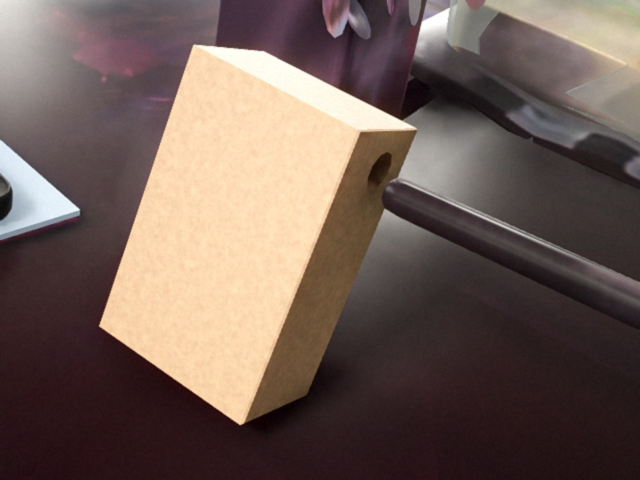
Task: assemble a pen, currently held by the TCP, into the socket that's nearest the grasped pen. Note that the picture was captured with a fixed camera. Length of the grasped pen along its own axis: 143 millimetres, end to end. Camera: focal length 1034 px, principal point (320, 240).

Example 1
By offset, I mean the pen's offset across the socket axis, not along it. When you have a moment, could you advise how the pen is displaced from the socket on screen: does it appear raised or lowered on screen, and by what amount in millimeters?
Lowered, 3.2 mm
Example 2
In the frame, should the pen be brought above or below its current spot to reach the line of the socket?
Above
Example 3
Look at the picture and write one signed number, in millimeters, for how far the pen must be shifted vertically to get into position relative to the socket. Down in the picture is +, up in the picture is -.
-3.2 mm
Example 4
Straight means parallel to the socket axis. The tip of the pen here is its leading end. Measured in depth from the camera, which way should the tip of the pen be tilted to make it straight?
Toward the camera
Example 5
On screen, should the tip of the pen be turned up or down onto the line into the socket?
up
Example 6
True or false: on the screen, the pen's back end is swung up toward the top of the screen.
True
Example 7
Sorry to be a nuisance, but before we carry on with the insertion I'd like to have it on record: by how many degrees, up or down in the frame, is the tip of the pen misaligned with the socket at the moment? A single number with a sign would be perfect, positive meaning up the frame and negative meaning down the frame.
-3°
